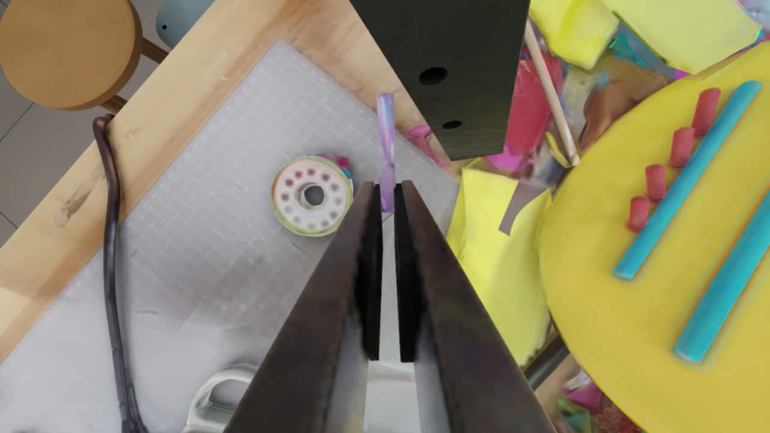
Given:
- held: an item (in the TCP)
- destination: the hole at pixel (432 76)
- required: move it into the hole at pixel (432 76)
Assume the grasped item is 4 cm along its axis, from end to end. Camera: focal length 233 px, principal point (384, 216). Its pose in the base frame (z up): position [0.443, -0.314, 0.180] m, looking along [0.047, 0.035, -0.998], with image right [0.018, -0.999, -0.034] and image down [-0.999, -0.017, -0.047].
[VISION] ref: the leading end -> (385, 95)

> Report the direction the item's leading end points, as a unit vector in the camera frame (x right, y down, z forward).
[-0.03, -0.99, -0.14]

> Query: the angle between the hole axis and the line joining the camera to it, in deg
57.4°

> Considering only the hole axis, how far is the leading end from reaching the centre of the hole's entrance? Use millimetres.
3 mm

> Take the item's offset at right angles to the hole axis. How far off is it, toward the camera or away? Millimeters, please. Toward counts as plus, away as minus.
-2 mm

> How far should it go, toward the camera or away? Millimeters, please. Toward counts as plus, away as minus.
+2 mm

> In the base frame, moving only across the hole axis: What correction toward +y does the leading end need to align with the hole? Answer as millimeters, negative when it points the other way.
-16

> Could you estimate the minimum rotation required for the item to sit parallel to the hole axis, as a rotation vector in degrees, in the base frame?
[-1, 11, 1]

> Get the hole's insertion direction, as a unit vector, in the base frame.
[1.00, 0.06, 0.00]

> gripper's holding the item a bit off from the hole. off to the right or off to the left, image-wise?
to the left

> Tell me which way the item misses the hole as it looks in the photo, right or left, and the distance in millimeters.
Left, 16 millimeters

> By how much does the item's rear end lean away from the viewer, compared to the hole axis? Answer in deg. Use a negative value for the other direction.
10.6

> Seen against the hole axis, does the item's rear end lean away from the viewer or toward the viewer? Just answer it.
away
